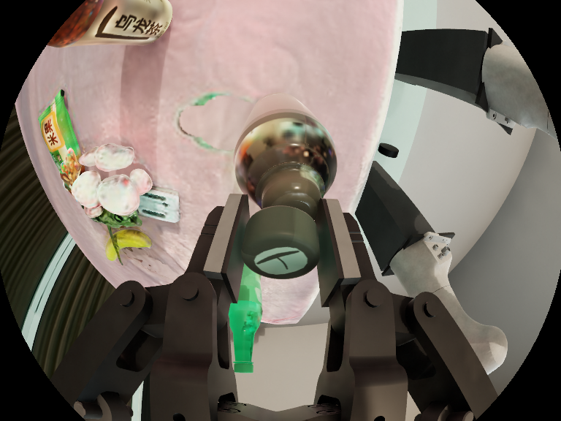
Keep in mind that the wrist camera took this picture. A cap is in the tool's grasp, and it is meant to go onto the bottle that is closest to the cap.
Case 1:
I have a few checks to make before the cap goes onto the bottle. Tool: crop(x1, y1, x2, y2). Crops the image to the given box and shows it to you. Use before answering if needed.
crop(230, 170, 370, 310)
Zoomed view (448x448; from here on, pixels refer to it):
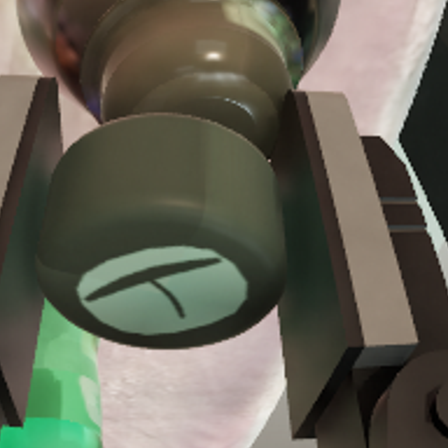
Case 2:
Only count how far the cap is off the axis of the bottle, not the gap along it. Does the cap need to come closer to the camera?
Yes.
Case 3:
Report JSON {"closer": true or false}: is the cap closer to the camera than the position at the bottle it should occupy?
{"closer": false}
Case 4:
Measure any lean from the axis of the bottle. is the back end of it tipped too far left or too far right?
left
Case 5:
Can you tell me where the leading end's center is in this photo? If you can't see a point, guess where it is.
(165, 194)
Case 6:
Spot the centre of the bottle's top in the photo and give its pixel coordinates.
(203, 140)
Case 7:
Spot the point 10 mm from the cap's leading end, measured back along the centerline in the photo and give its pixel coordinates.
(164, 257)
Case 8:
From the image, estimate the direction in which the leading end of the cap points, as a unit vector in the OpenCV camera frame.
[0.02, -0.66, 0.75]
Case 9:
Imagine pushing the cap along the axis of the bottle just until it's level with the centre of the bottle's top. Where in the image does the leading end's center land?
(163, 173)
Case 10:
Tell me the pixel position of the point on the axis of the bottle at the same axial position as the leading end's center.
(207, 162)
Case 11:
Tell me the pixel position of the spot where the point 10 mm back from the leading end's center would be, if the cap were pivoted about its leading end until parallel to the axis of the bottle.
(172, 256)
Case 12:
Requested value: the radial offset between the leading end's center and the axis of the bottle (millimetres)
7
